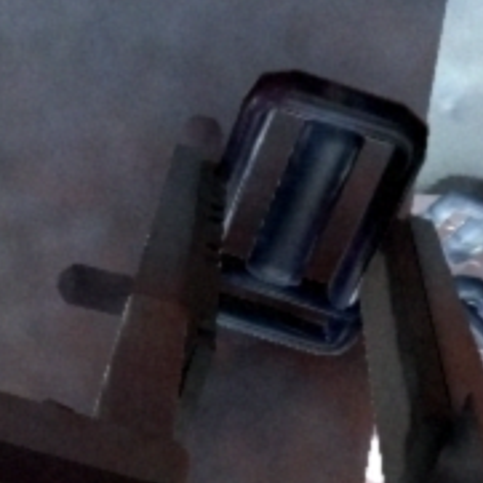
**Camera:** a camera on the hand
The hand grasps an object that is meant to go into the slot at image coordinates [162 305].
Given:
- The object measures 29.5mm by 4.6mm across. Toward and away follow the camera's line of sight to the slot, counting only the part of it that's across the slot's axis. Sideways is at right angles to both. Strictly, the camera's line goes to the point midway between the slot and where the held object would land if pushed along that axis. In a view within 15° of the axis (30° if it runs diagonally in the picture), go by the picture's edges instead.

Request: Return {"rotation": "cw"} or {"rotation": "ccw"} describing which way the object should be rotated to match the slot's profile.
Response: {"rotation": "ccw"}
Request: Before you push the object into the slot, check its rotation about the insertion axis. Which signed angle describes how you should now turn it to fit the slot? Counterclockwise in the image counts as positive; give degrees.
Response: +2°
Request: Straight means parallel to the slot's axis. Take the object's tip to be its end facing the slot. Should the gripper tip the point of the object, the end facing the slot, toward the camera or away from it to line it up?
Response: Away from it
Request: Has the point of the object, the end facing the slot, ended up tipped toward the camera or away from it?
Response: Toward the camera
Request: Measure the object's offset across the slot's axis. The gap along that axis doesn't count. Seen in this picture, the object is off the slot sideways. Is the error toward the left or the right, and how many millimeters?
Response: Toward the right, 13 mm
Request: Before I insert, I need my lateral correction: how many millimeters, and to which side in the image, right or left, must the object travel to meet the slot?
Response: 13 mm, left
